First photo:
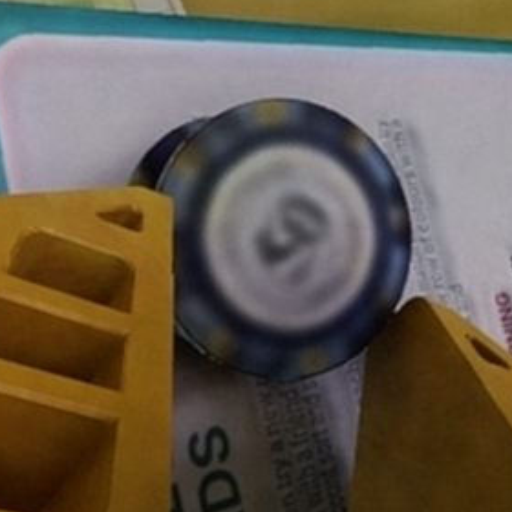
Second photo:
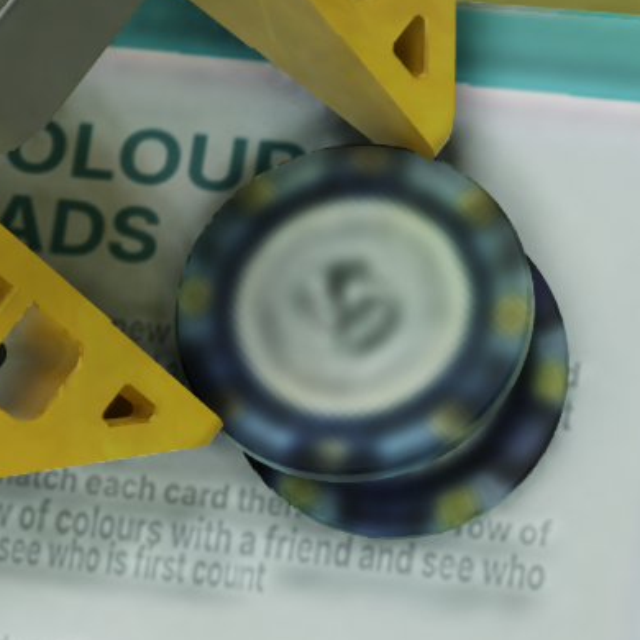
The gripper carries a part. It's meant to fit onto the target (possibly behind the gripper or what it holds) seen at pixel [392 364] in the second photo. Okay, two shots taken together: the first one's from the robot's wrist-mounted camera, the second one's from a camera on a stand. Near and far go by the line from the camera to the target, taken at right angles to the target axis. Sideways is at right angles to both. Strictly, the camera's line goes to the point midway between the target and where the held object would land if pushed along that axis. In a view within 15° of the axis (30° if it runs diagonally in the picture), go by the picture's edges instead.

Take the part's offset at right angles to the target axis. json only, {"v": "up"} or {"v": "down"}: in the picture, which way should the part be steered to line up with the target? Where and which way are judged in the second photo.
{"v": "down"}
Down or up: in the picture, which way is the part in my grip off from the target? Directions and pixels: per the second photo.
up
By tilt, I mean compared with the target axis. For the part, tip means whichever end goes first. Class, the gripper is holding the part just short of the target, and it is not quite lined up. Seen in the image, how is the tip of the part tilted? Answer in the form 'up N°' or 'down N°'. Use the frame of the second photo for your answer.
down 12°
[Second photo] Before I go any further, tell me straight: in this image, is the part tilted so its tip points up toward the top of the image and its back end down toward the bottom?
No
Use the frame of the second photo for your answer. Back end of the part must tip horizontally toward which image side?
Right
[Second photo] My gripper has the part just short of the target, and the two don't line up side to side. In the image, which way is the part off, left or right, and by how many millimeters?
Left, 4 mm
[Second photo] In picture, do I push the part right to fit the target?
Yes
